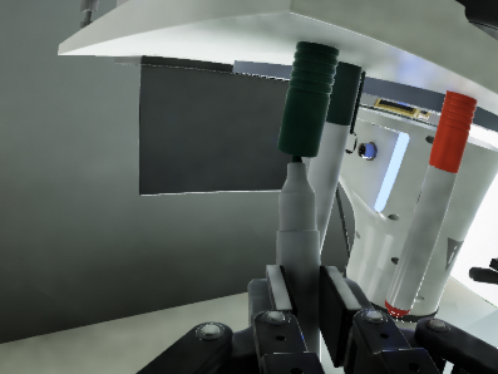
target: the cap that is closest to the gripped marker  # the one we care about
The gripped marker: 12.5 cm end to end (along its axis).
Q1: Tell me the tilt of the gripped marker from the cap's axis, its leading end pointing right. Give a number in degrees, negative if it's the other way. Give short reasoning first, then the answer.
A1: Leading end at [296, 153]
50 mm back along its center line: [299, 282]
If it were straight, that would be at [275, 267]
The difference has a component of 24.5 px right
At about 2.45 px/mm, that's 24.5 / 2.45 = 10.0 mm
Its tail end leans asin(10.0 / 50) = 12° that way, so its leading end points left
Answer: -12
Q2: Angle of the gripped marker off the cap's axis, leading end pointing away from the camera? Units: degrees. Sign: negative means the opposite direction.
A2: 22
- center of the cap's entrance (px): [297, 152]
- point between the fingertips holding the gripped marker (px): [298, 289]
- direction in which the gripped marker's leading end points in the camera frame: [-0.02, -0.99, -0.14]
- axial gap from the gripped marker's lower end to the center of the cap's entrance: 0.6 mm
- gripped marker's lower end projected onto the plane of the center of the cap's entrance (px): [296, 152]
